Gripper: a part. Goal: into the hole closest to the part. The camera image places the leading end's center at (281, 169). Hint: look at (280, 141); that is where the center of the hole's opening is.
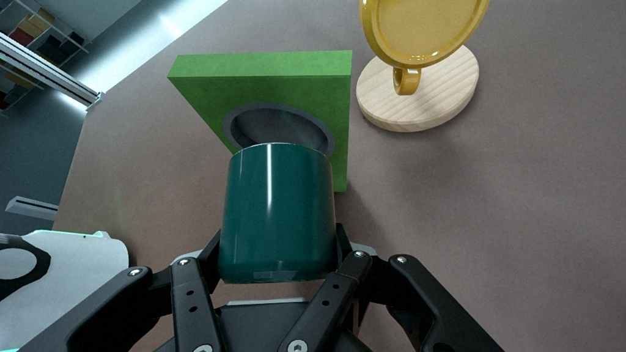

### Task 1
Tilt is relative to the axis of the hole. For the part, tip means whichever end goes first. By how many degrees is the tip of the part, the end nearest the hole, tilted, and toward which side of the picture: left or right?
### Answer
8° to the left
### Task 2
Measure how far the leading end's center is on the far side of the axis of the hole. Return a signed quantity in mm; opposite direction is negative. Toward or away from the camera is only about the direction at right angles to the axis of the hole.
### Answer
-6
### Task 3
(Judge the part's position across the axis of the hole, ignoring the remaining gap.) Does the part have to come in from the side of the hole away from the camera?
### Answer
No
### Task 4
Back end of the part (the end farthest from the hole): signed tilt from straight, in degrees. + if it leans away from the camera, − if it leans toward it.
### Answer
-3°
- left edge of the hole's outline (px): (230, 130)
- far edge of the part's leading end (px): (277, 188)
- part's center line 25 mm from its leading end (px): (280, 202)
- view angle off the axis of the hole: 59 degrees
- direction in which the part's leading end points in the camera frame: [-0.04, -0.90, 0.43]
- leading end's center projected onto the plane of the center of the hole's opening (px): (287, 138)
